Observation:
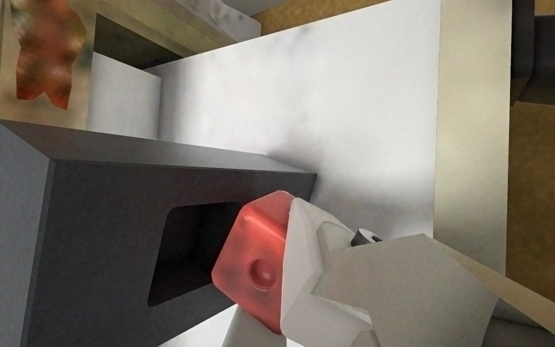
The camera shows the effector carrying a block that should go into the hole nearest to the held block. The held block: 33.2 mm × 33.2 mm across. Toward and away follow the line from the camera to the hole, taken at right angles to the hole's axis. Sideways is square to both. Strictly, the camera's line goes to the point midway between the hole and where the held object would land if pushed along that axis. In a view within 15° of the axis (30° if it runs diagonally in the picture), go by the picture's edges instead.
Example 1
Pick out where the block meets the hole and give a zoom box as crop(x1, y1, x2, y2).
crop(120, 107, 360, 347)
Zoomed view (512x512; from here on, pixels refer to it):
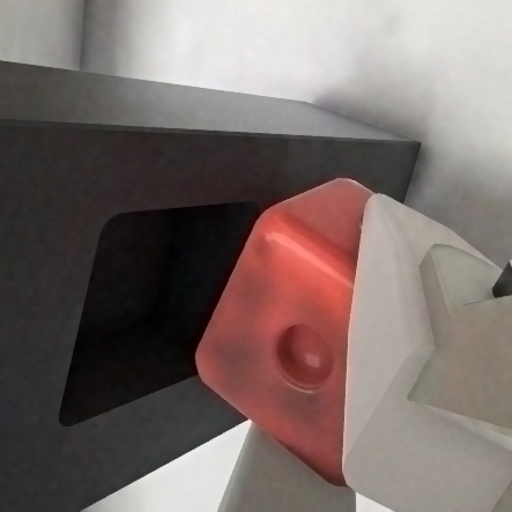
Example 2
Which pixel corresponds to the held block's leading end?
(269, 261)
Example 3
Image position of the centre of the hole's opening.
(170, 302)
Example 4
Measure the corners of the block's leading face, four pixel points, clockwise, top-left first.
(258, 204), (342, 170), (277, 300), (181, 370)
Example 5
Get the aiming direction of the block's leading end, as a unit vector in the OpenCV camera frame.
[-0.82, -0.50, 0.29]
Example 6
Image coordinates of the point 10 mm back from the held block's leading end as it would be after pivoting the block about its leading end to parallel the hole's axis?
(312, 285)
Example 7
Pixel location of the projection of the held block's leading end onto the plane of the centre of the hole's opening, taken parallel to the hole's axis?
(243, 247)
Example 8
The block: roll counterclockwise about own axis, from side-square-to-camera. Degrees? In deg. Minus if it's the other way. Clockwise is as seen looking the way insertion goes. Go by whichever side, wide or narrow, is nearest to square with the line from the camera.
30
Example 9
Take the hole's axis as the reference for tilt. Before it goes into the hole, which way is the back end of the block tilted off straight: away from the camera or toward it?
The back end is tilted 16° away from the camera.
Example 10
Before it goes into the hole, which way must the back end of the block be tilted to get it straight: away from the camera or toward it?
The back end must be tilted 16° toward the camera.
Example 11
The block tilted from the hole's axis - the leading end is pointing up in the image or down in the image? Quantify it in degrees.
5° up
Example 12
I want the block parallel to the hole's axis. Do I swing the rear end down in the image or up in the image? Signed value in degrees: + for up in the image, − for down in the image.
5
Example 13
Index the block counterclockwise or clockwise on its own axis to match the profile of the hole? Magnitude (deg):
3° clockwise
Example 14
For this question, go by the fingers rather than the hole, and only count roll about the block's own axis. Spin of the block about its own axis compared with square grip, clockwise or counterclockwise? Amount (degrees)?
7° counterclockwise
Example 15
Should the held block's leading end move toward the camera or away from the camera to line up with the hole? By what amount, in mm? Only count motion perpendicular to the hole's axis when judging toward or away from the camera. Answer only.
9.4 mm toward
